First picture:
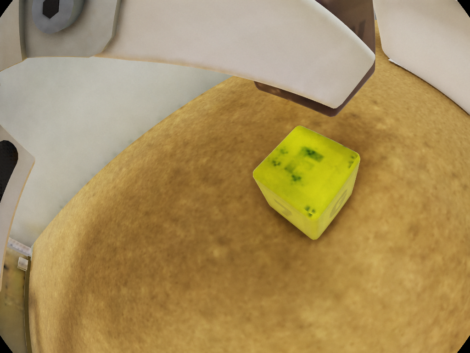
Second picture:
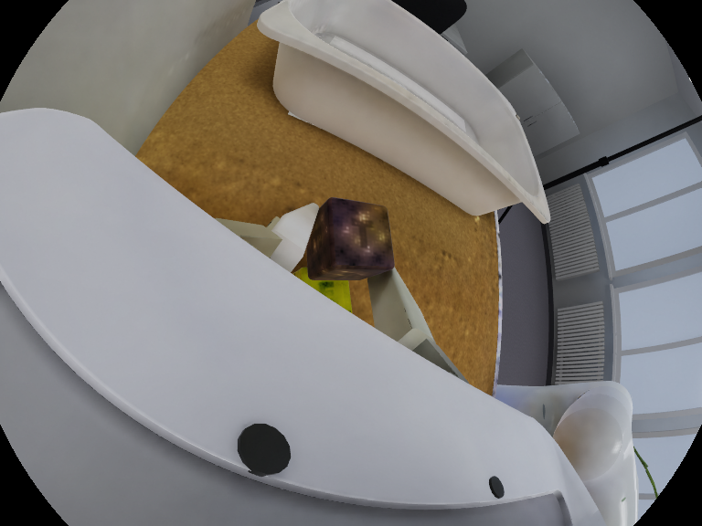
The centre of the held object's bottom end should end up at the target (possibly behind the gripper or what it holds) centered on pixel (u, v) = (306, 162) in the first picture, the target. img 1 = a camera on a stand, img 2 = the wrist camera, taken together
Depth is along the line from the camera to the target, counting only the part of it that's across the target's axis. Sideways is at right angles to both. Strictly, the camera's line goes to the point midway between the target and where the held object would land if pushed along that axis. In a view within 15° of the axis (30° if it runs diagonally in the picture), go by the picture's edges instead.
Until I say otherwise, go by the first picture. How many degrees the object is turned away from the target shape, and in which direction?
2° clockwise

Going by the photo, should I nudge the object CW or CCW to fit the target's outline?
Nudge it 2° CCW.

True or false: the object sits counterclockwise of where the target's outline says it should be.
False.

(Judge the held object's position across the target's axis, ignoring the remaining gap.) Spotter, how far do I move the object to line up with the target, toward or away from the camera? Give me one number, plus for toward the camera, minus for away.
+20.5 mm

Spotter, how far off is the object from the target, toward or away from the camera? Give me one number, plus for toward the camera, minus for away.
-20.5 mm

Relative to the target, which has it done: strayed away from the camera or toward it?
away

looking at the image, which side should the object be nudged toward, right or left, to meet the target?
left
